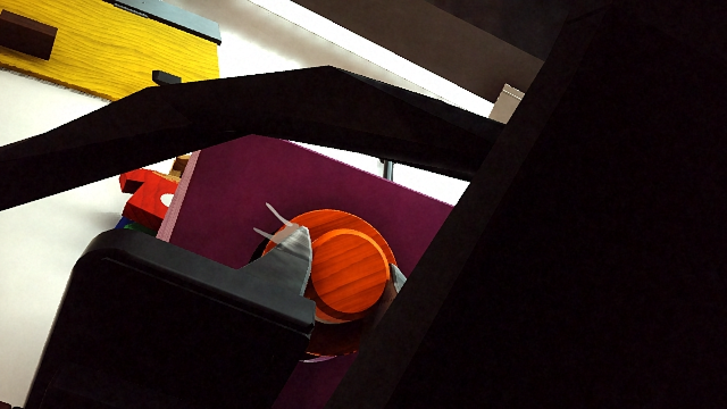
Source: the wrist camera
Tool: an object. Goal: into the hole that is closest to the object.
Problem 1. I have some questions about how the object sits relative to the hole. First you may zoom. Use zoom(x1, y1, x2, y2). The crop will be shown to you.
zoom(150, 119, 440, 409)
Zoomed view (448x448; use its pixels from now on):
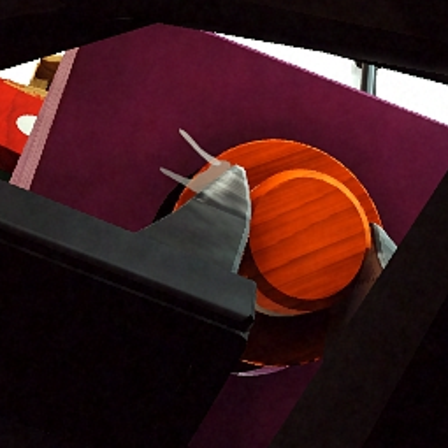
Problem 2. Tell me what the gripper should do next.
Tilt the object's tail end 4° toward the bottom of the picture and 2° away from the viewer, pivoting on its leading end. Shift the object 1 mm toward the bottom of the picture and 1 mm toward the viewer. Then slide it straight in.
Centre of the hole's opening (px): (251, 263)
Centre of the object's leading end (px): (276, 252)
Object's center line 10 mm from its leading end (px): (295, 243)
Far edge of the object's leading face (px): (376, 232)
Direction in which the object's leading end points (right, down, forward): [-0.34, 0.25, 0.91]
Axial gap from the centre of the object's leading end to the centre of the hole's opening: 10 mm
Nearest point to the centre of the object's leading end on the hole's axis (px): (272, 260)
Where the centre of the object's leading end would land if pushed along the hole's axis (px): (256, 256)
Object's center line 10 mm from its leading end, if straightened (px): (299, 247)
